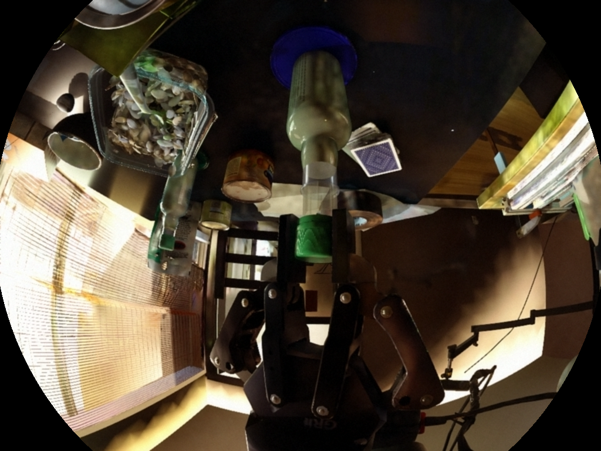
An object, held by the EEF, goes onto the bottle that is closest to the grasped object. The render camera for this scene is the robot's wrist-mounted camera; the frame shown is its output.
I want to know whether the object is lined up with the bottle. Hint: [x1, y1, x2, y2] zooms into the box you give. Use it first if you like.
[270, 180, 370, 280]
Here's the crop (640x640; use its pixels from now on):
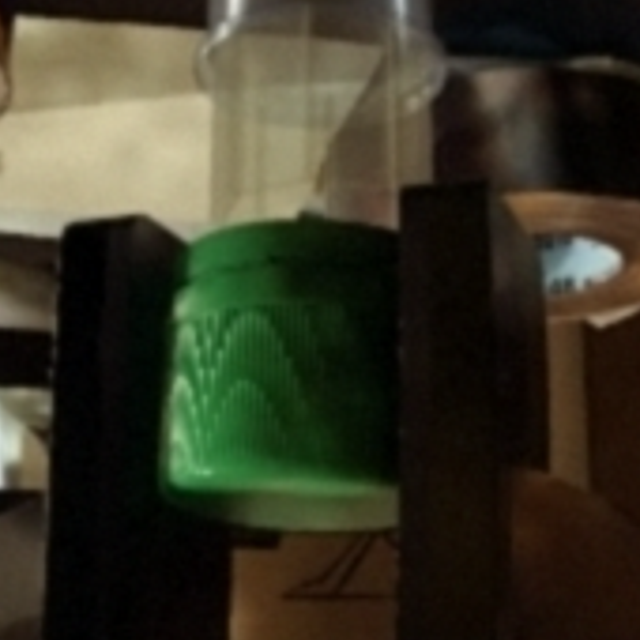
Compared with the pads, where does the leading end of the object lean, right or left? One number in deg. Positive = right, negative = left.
0
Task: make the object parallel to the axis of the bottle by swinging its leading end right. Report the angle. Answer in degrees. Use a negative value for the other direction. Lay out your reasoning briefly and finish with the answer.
Leading end at [315, 272]
20 mm back along its center line: [306, 495]
If it were straight, that would be at [312, 497]
The difference has a component of 5.7 px left
At about 11.85 px/mm, that's 5.7 / 11.85 = 0.5 mm
Its tail end leans asin(0.5 / 20) = 1° that way, so its leading end points right
Answer: -1
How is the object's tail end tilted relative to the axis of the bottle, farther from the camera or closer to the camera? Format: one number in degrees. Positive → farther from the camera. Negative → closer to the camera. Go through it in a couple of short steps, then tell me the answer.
Leading end at [315, 272]
20 mm back along its center line: [306, 495]
If it were straight, that would be at [312, 497]
The difference has a component of 1.7 px closer to the camera
At about 1.79 px/mm, that's 1.7 / 1.79 = 0.9 mm
Its tail end leans asin(0.9 / 20) = 3° that way, so its leading end points farther from the camera
Answer: -3
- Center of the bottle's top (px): [320, 219]
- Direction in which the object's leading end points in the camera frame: [0.06, -0.94, 0.34]
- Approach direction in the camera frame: [0.03, -0.95, 0.30]
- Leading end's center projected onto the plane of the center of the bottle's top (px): [315, 207]
